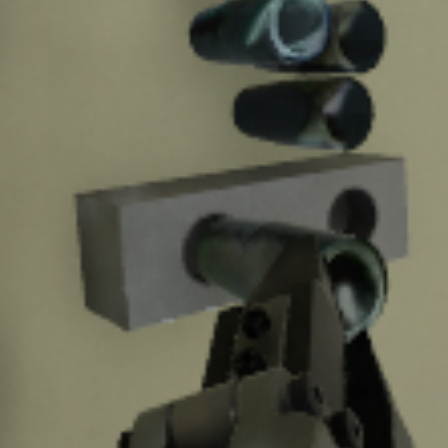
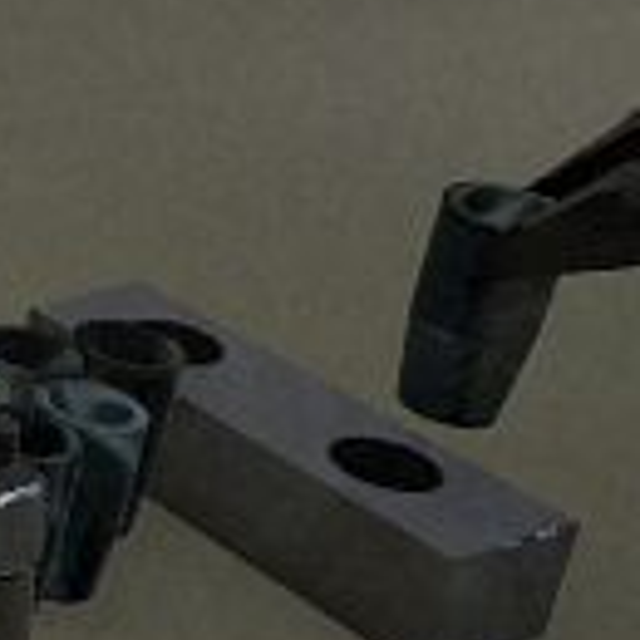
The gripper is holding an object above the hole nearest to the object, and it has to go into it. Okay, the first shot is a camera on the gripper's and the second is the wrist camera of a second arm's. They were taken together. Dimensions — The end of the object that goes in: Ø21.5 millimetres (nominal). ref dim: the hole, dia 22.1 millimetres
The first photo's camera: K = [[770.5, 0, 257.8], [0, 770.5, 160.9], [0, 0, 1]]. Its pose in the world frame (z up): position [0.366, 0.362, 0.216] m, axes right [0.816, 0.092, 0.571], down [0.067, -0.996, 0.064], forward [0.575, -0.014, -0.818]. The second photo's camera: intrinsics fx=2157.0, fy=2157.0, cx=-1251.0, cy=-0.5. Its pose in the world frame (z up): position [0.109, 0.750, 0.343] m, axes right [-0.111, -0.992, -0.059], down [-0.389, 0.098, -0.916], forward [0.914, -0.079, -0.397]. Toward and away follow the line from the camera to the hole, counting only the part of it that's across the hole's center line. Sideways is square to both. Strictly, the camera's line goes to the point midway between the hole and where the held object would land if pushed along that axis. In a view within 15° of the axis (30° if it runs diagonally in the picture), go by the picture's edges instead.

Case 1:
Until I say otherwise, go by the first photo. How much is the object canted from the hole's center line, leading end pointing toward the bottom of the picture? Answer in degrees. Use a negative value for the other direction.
-0.3
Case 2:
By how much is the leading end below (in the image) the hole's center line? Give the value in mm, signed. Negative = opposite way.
-0.2
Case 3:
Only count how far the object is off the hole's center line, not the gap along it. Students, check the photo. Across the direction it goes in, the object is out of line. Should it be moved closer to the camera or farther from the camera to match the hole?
Farther
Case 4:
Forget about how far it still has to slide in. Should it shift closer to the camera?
No
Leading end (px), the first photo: (225, 251)
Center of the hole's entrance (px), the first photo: (215, 249)
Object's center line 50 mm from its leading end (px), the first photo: (342, 288)
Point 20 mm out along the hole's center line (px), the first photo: (251, 260)
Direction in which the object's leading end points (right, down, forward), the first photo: [-0.56, -0.06, 0.83]
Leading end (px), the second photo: (446, 404)
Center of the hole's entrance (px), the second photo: (385, 464)
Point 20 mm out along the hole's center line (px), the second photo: (405, 394)
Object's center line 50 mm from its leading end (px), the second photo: (506, 215)
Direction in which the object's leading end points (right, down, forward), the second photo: [0.06, 0.91, 0.41]
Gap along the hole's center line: 26.4 mm
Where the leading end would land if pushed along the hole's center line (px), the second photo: (417, 499)
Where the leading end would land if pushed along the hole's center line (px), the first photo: (178, 238)
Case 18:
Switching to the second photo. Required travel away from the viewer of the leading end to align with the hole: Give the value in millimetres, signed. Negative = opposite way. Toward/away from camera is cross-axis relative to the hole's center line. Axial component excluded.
11.6
